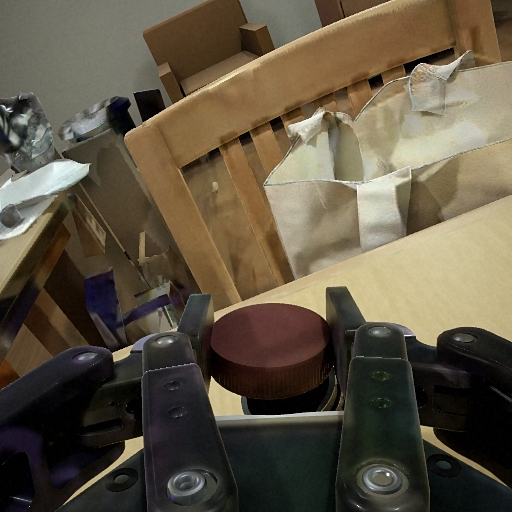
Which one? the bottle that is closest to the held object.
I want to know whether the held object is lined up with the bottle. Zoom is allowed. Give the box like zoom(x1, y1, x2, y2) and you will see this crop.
zoom(160, 280, 370, 490)
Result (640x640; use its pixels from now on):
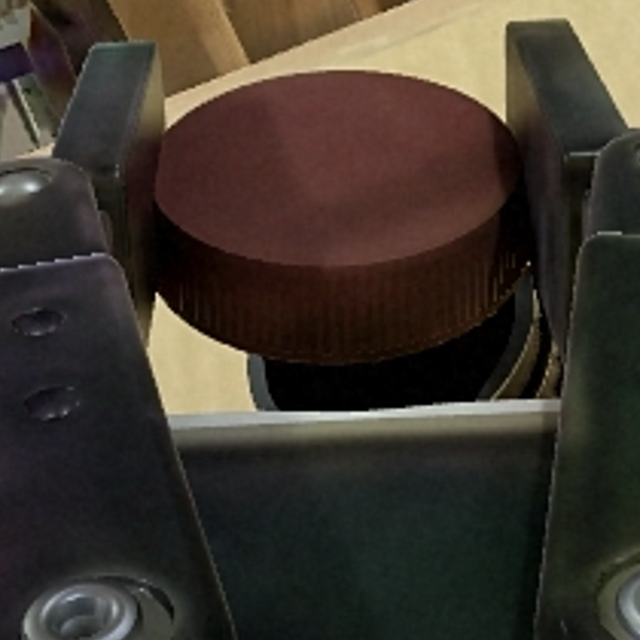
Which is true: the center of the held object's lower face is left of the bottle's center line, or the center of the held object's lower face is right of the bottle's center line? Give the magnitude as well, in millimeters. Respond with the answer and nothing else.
0.3 mm left
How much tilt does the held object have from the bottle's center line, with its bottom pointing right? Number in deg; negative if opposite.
-21
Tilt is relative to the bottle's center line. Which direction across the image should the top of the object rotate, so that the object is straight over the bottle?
Left
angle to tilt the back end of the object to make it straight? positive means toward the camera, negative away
+5°
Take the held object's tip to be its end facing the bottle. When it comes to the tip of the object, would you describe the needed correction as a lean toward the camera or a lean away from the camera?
Away
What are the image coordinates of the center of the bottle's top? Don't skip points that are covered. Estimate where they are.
(385, 323)
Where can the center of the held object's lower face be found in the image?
(337, 240)
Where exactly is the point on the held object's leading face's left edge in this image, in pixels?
(150, 278)
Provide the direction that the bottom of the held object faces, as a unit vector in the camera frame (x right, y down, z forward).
[0.05, 0.93, 0.37]
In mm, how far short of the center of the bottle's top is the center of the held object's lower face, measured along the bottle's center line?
14.5 mm
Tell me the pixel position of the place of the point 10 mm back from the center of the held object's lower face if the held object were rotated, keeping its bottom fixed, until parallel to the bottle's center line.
(303, 177)
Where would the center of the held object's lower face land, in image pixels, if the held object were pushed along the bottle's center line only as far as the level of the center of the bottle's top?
(383, 325)
